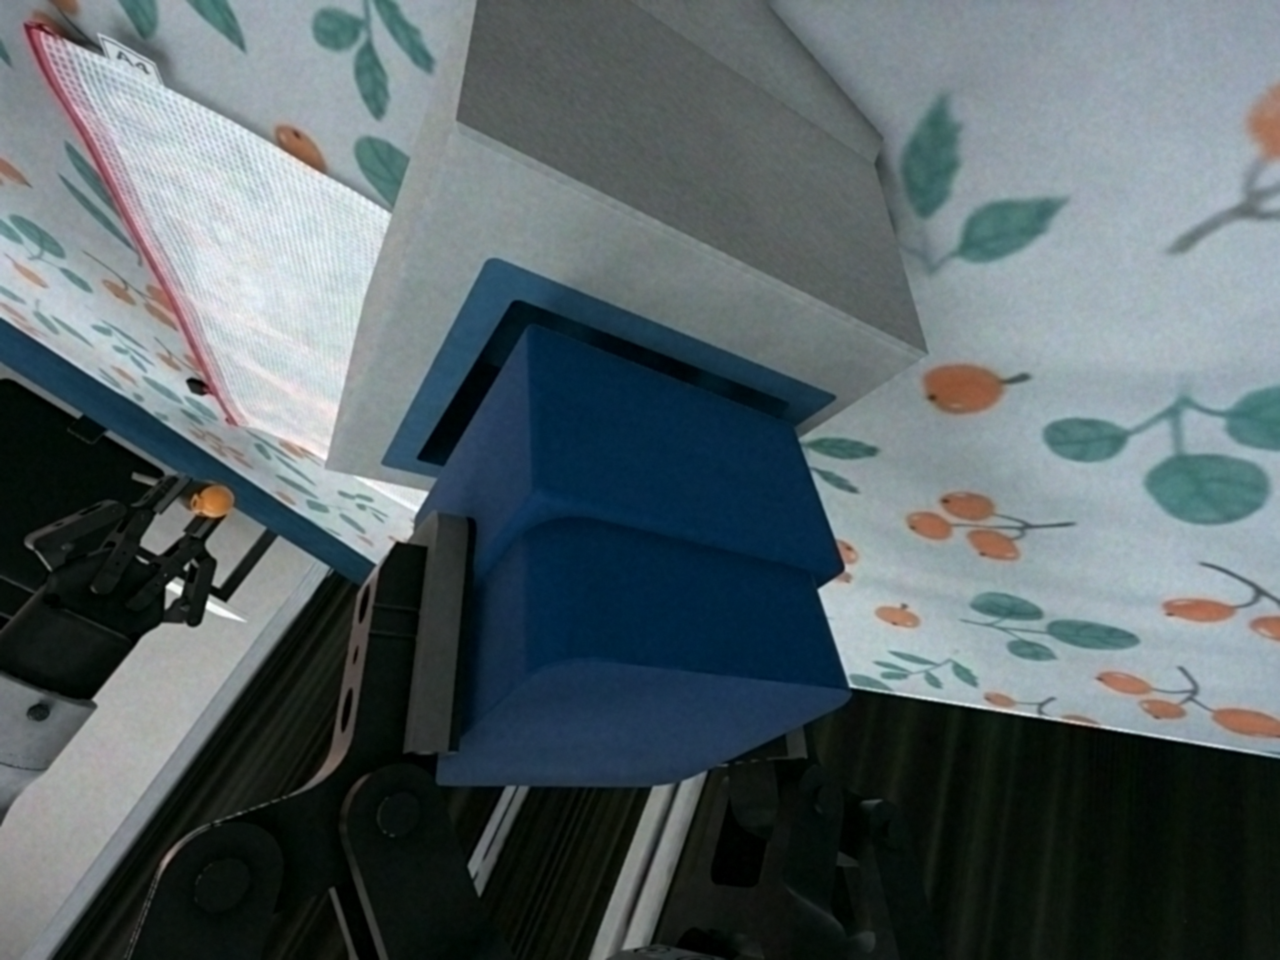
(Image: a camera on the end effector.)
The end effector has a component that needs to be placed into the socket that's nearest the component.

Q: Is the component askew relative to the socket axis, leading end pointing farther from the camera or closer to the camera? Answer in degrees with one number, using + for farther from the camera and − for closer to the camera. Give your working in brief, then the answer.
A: If it were straight, the component would be seen about 61° from end-on
It's seen about 52° from end-on
Its rear end leans 61 - 52 = 9° closer to the camera, so its leading end points farther from the camera
Answer: 9
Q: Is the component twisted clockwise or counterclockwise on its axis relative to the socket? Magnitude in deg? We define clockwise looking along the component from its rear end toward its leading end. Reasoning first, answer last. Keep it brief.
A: Across its leading end, its midline runs from (462, 431) to (708, 501)
Matched to the socket, that would run from (460, 434) to (711, 499)
So it's rolled about 2° clockwise
Answer: clockwise, 2°
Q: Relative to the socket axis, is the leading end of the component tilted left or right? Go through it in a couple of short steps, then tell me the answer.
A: Leading end at (598, 470)
50 mm back along its center line: (624, 689)
If it were straight, that would be at (596, 702)
The difference has a component of 26.6 px right
At about 5.46 px/mm, that's 26.6 / 5.46 = 4.9 mm
Its rear end leans asin(4.9 / 50) = 6° that way, so its leading end points left
Answer: left
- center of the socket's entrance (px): (592, 433)
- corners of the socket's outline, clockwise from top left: (514, 297), (793, 403), (639, 513), (415, 459)
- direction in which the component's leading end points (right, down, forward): [-0.13, -0.79, 0.60]
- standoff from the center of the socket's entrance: 9.3 mm
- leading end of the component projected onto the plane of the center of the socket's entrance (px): (599, 435)
